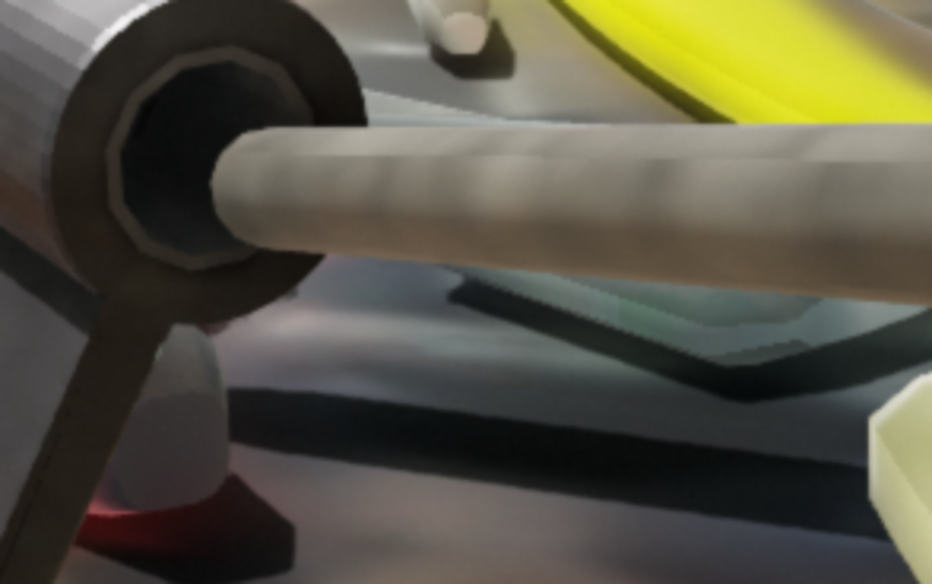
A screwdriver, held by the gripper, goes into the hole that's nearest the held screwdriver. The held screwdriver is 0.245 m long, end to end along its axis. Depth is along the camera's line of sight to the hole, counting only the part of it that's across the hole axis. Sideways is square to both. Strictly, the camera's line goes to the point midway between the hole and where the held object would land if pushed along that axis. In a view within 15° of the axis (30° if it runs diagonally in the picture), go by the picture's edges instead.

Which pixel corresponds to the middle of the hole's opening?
(211, 158)

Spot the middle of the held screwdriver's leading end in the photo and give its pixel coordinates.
(267, 188)

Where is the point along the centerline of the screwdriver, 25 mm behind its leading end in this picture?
(522, 198)

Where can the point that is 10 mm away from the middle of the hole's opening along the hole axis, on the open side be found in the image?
(320, 222)

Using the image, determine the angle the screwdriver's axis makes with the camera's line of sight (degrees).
21

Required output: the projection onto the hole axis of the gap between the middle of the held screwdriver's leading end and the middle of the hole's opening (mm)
4.7

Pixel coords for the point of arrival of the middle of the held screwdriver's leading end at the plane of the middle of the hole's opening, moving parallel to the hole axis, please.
(217, 158)

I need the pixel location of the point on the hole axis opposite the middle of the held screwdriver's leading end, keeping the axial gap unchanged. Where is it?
(261, 188)

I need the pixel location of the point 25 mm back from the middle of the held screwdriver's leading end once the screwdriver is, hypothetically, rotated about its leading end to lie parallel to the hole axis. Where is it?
(592, 378)

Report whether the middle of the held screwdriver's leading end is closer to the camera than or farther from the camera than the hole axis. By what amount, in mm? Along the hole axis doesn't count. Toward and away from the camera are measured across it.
0.3 mm farther

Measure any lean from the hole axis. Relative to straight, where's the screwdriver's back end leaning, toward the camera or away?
It's leaning toward the camera.

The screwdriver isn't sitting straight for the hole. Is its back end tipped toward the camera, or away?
Toward

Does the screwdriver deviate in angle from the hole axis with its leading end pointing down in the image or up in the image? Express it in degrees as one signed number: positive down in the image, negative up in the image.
+10
